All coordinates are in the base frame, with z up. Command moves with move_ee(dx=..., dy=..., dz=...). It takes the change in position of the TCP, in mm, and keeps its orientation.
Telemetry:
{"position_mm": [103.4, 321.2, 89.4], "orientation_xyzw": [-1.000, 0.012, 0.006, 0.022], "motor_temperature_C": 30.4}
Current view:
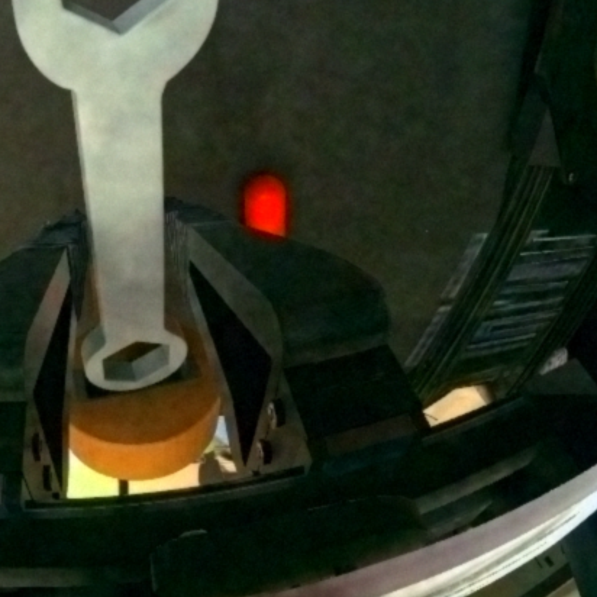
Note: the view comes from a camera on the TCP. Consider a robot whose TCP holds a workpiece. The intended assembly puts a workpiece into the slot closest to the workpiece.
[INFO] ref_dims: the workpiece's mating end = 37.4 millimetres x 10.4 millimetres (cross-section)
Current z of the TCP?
89.4
